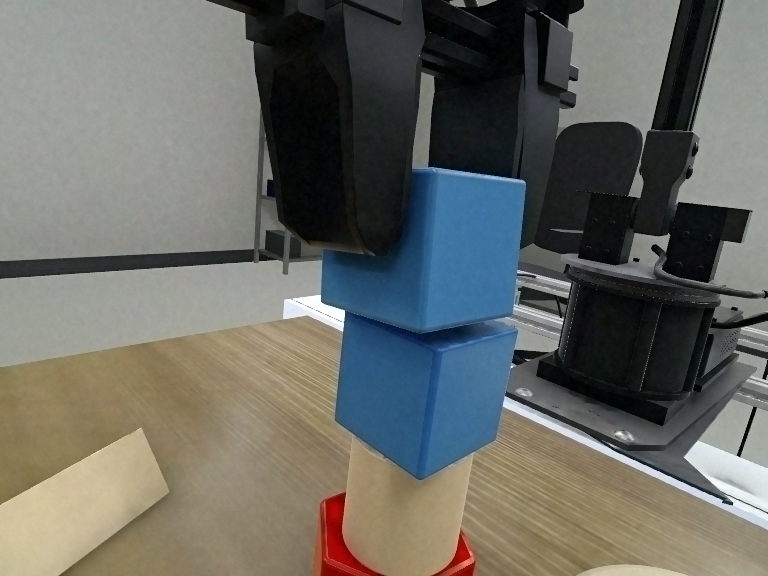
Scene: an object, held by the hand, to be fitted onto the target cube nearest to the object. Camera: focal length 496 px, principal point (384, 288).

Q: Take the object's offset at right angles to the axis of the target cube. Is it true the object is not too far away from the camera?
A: Yes
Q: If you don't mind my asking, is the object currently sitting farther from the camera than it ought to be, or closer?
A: closer
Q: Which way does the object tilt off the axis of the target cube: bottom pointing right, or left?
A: Right
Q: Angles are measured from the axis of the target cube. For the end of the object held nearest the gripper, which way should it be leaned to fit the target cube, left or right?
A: right
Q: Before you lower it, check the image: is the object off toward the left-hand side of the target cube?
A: Yes
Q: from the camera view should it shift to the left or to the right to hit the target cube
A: to the right
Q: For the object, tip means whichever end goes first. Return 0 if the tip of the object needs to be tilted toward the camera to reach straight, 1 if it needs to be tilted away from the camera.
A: 1
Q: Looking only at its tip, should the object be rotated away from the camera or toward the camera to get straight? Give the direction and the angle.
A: Away from the camera, 4°
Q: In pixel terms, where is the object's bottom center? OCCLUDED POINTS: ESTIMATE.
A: (416, 310)
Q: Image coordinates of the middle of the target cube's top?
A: (431, 318)
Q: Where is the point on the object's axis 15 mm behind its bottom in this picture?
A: (420, 240)
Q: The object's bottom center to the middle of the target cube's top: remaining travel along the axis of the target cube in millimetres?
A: 2.6 mm
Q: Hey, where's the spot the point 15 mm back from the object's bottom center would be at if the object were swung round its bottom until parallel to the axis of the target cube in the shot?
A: (424, 241)
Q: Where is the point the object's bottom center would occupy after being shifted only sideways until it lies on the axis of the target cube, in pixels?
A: (433, 306)
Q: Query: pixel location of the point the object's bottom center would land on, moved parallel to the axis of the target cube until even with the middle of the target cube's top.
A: (414, 321)
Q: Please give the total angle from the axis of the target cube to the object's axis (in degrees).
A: 5
